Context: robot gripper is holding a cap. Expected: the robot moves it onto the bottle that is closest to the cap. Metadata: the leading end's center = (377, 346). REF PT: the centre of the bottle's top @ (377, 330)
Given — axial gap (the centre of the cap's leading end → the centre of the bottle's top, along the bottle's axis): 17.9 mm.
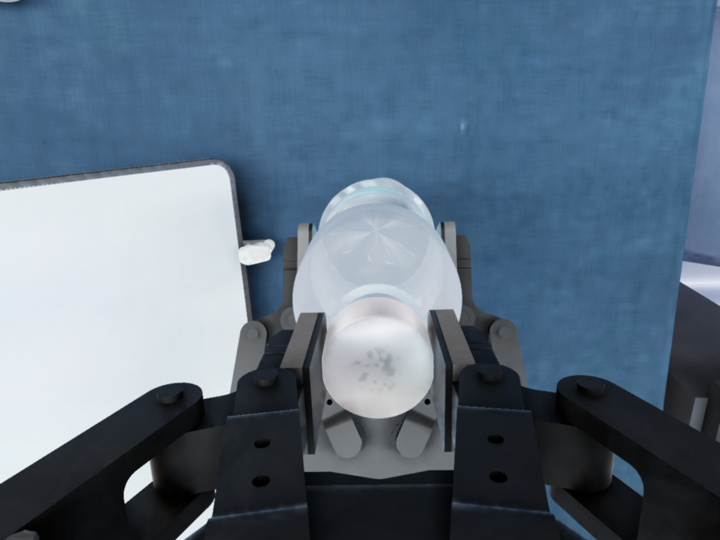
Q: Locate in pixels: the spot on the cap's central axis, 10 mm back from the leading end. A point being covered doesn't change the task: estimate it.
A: (377, 361)
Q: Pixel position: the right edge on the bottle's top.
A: (426, 330)
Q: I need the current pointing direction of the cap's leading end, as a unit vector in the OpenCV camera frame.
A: [0.02, -0.29, 0.96]
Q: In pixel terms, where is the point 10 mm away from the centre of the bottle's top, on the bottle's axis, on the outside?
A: (377, 343)
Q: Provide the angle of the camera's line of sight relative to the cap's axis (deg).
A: 24°
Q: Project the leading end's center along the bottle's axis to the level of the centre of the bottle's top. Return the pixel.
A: (376, 322)
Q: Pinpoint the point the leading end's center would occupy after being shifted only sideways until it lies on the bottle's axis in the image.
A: (377, 355)
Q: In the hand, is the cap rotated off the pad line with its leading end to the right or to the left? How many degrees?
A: 0°
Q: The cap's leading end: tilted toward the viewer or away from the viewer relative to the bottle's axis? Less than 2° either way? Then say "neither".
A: neither
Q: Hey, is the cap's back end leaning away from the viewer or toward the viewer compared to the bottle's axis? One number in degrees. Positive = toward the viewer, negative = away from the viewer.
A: 0
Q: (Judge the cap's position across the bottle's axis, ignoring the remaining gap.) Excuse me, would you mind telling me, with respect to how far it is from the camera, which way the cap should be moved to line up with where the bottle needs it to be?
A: Farther from the camera
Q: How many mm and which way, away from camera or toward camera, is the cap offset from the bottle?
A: 3 mm toward the camera.
